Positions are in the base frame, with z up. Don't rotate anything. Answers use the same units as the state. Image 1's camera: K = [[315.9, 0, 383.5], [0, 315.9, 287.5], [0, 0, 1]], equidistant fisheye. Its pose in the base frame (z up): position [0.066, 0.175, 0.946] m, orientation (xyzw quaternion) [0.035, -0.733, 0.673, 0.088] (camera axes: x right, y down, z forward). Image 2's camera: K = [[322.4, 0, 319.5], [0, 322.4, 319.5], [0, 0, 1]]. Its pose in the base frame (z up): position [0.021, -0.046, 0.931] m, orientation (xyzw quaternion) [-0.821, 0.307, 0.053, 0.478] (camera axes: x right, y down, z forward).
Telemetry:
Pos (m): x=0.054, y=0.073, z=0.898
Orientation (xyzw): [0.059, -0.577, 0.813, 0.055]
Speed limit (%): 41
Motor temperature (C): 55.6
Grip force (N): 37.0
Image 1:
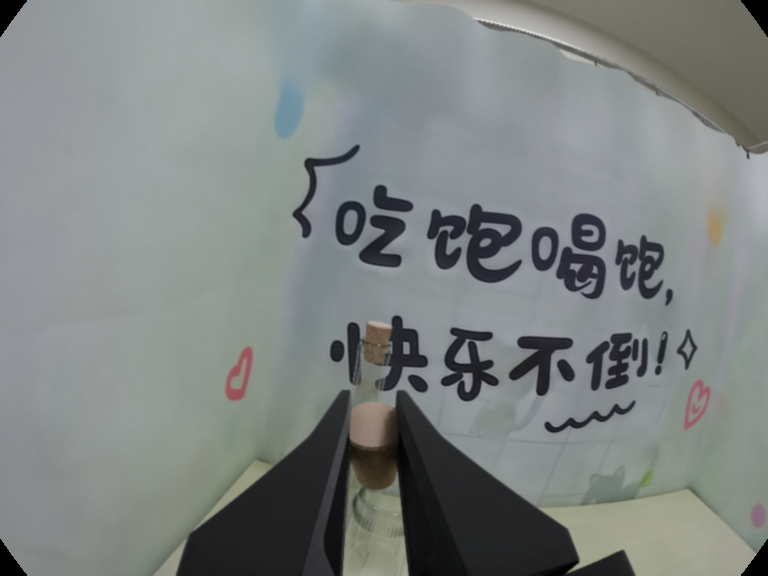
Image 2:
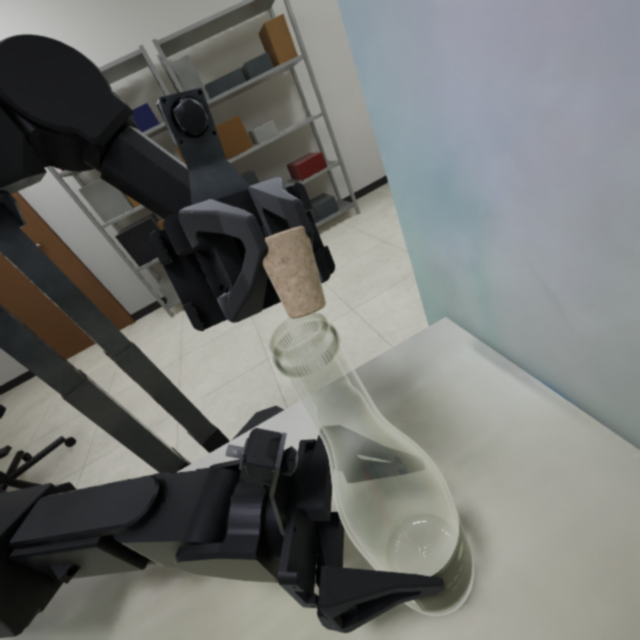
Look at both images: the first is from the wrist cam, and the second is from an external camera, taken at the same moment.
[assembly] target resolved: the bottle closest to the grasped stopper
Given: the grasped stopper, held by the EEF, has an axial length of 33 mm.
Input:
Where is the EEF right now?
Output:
x=0.054, y=0.073, z=0.898
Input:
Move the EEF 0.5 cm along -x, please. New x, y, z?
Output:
x=0.049, y=0.073, z=0.898
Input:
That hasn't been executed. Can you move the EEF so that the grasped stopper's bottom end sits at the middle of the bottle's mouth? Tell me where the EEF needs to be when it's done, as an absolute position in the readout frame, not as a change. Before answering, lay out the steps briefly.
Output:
Now at x=0.054, y=0.073, z=0.898
Move by x=-0.008, y=0.003, z=-0.006
x: 0.054 - 0.008 = 0.046
y: 0.073 + 0.003 = 0.076
z: 0.898 - 0.006 = 0.892
Final answer: x=0.046, y=0.076, z=0.892
